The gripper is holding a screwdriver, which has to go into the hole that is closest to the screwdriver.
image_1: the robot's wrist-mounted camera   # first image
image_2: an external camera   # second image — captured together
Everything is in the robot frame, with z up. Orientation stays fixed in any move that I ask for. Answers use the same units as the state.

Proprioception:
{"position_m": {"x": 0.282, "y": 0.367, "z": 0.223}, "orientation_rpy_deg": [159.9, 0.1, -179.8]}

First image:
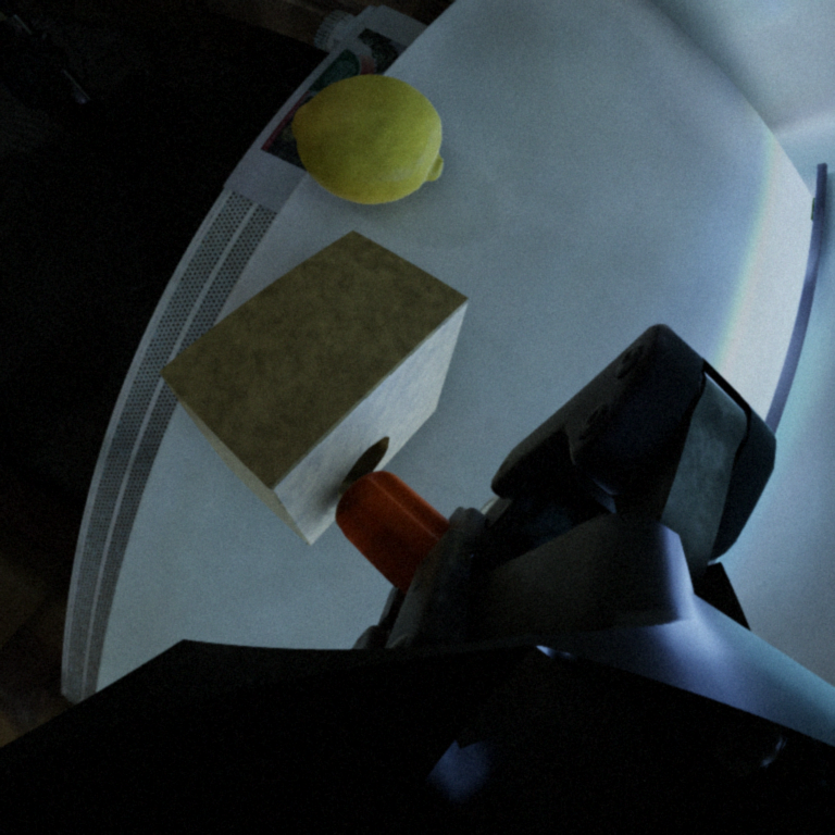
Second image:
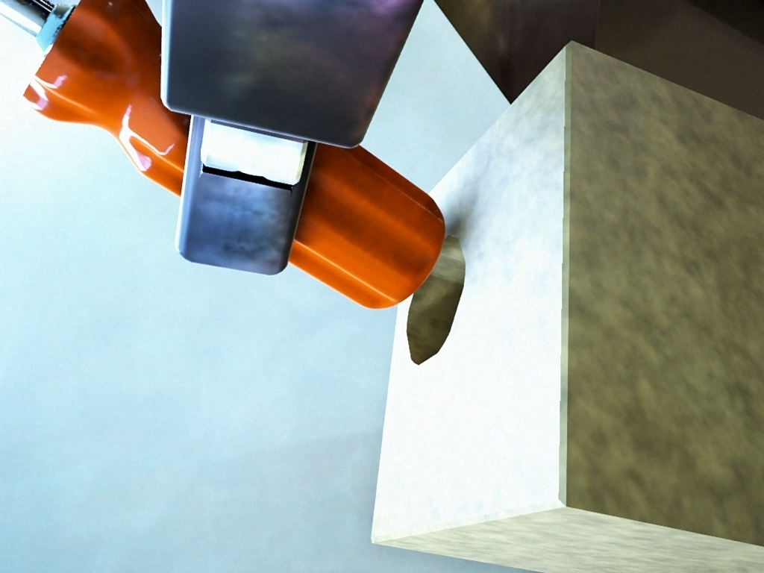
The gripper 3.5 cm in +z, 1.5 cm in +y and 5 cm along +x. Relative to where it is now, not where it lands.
{"x": 0.050, "y": 0.015, "z": 0.035}
